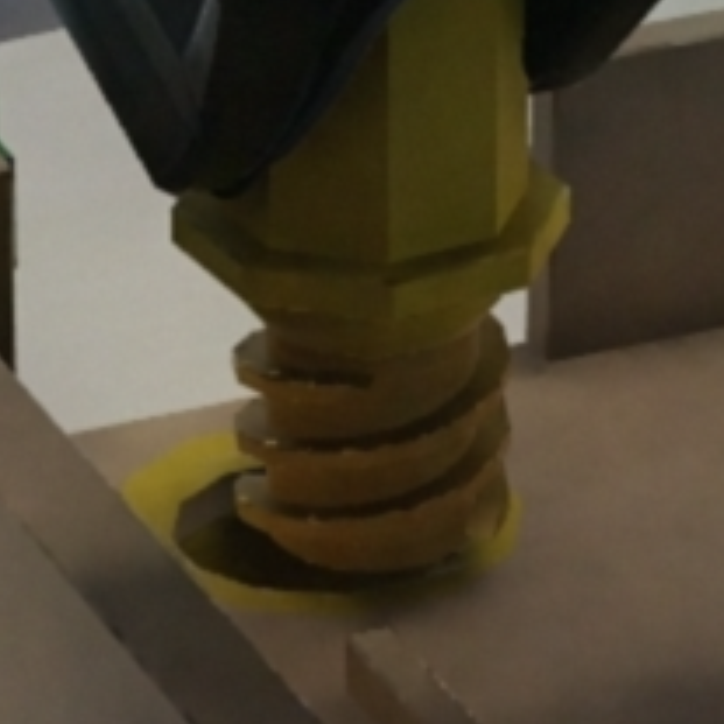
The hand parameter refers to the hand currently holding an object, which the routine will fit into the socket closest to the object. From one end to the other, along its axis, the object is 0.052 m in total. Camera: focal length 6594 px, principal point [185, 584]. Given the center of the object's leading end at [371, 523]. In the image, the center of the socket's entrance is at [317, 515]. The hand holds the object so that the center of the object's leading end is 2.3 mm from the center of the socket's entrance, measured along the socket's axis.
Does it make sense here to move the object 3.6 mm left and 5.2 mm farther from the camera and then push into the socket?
Yes. It's already straight, so go ahead.
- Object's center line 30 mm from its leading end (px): [370, 112]
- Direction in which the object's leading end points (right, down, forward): [0.02, 0.88, 0.48]
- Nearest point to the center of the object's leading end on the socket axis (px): [317, 486]
